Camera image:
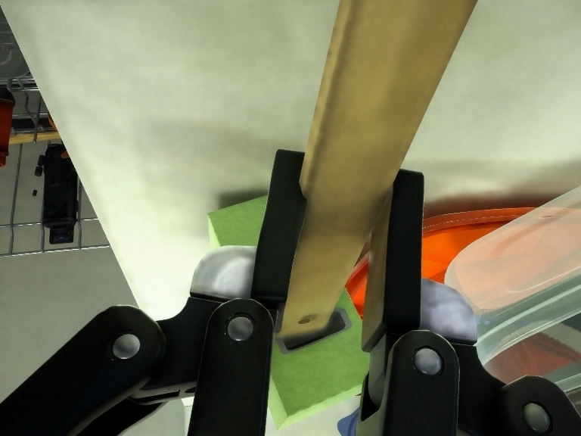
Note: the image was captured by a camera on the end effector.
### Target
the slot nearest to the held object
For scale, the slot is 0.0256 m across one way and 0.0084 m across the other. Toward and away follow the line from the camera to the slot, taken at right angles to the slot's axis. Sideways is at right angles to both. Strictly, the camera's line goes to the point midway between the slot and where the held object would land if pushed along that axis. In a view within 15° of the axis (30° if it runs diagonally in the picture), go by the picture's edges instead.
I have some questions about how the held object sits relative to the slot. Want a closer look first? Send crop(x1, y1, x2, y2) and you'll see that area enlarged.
crop(190, 200, 400, 410)
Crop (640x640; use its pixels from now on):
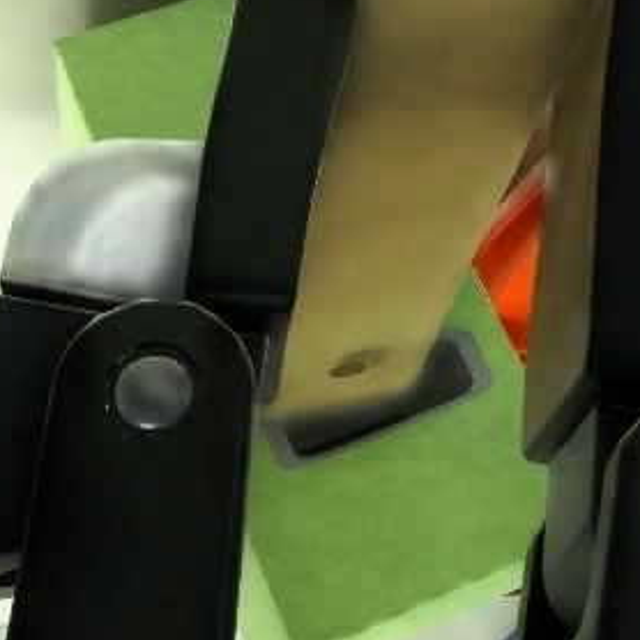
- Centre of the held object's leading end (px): (318, 389)
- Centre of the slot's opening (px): (376, 395)
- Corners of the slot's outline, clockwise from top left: (272, 401), (450, 331), (478, 389), (298, 463)
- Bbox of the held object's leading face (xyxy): [237, 357, 397, 422]
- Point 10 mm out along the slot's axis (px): (388, 372)
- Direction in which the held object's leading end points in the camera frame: [-0.10, 0.51, 0.85]
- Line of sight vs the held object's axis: 19°
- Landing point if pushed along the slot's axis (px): (317, 390)
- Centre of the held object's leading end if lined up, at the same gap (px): (377, 394)
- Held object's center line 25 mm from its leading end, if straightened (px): (342, 324)
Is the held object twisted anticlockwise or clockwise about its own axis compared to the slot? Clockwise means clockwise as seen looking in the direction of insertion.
Clockwise
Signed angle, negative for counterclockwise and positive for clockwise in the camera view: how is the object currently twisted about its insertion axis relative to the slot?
12°
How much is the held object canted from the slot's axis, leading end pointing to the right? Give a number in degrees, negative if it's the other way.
1
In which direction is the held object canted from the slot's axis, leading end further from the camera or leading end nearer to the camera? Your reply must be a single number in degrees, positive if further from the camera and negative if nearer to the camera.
-1
